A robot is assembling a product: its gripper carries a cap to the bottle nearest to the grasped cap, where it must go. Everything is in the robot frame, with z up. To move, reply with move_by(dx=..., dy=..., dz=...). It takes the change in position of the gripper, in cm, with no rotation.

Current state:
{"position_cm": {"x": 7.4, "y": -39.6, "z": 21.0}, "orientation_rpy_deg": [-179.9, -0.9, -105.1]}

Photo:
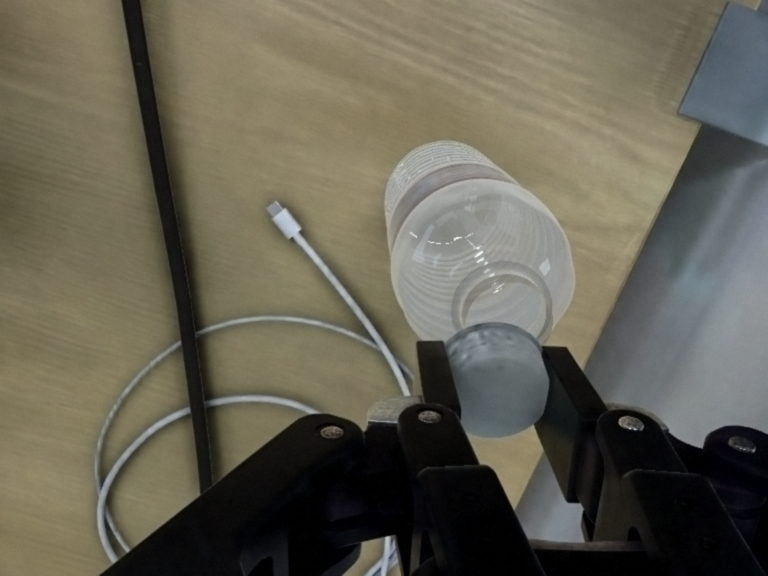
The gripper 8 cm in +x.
move_by(dx=8.0, dy=0.0, dz=0.0)
